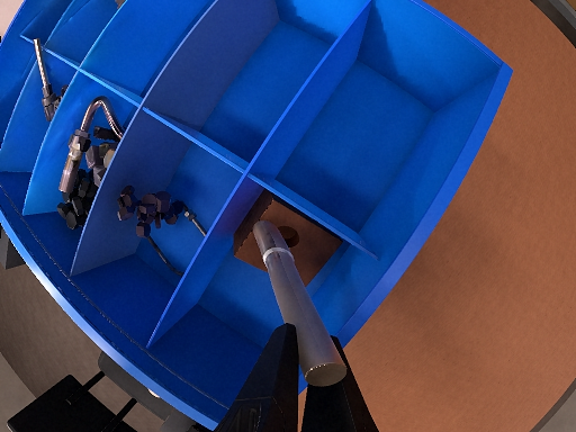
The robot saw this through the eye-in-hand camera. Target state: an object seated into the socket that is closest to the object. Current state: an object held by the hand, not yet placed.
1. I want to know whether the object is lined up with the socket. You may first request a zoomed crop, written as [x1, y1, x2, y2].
[210, 170, 350, 310]
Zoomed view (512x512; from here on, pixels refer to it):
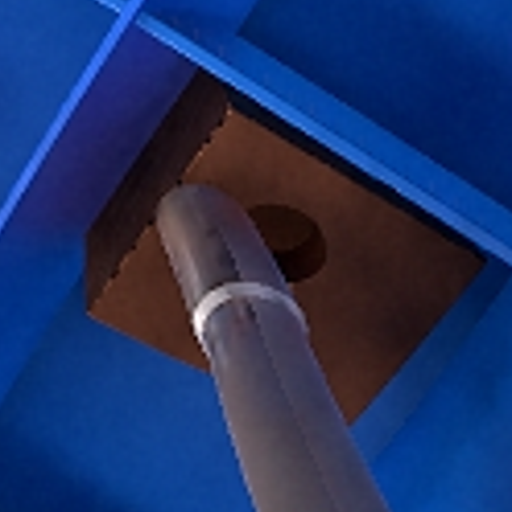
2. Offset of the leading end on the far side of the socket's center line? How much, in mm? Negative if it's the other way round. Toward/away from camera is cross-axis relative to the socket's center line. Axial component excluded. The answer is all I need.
-15
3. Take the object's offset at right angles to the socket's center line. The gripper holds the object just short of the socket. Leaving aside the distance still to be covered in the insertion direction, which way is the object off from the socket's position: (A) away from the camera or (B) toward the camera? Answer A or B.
B
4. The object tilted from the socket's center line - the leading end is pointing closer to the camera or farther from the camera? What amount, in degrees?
farther, 1°
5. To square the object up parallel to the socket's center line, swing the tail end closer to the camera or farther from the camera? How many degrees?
farther, 1°
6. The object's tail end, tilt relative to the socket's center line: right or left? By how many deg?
right, 4°
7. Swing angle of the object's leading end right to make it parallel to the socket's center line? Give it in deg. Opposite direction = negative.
4
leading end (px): x=202, y=219
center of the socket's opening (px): x=278, y=244
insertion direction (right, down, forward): [-0.18, -0.40, 0.90]
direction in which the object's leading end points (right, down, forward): [-0.24, -0.37, 0.90]
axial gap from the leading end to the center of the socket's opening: 7 mm
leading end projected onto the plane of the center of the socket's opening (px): x=199, y=204
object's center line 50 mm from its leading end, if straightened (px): x=236, y=352
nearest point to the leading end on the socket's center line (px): x=284, y=259
